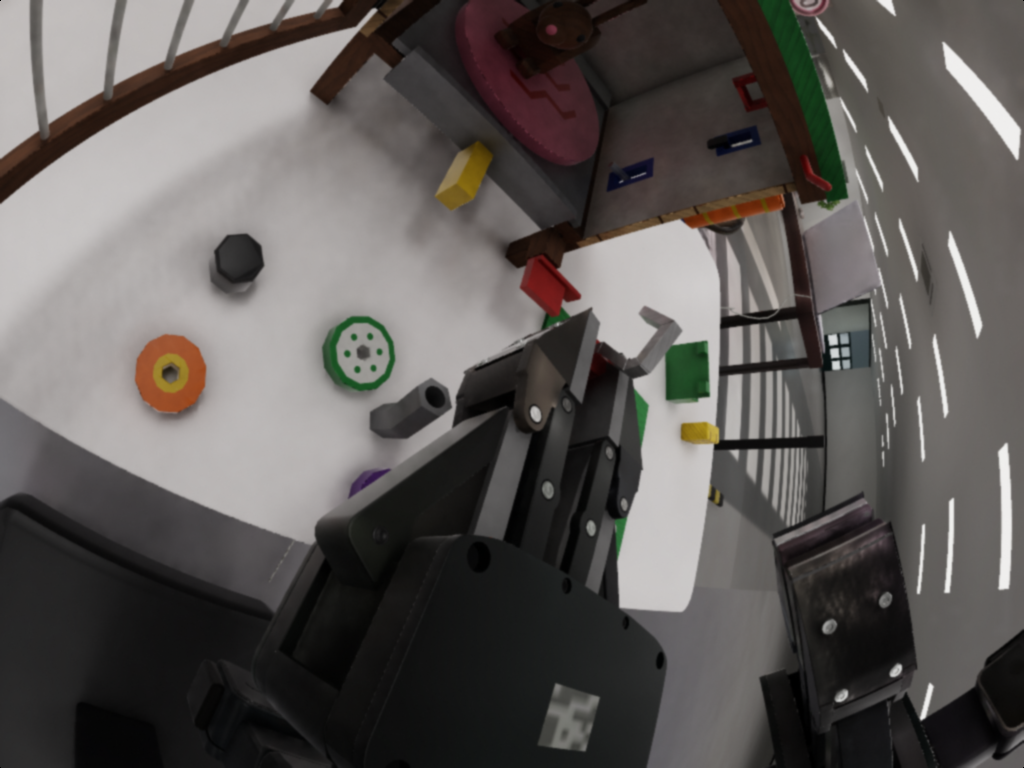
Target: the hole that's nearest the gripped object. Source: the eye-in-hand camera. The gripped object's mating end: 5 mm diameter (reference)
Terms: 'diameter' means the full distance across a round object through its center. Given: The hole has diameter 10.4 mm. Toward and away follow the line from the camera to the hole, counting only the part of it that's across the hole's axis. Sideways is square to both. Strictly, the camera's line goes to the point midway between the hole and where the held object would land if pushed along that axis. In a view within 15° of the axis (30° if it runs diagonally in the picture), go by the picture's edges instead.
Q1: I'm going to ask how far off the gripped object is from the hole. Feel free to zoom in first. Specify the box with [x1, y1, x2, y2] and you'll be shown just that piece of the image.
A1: [390, 360, 500, 470]
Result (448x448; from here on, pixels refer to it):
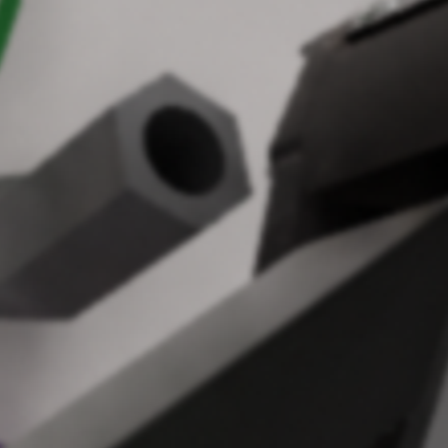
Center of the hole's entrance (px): [184, 150]
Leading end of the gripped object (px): [273, 173]
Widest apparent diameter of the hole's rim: 98 px
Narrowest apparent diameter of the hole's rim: 72 px
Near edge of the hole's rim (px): [154, 171]
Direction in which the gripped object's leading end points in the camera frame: [-0.71, 0.25, 0.66]
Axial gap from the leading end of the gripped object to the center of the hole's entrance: 2.1 mm
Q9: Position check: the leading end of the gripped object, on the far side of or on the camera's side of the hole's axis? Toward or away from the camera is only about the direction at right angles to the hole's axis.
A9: Far side
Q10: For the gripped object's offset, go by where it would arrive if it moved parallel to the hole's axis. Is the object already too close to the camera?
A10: No
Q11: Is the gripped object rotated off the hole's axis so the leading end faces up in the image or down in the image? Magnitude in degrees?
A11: Can't tell exactly from this view: probably between 29° up and 1° down. A closer look or another angle would help.
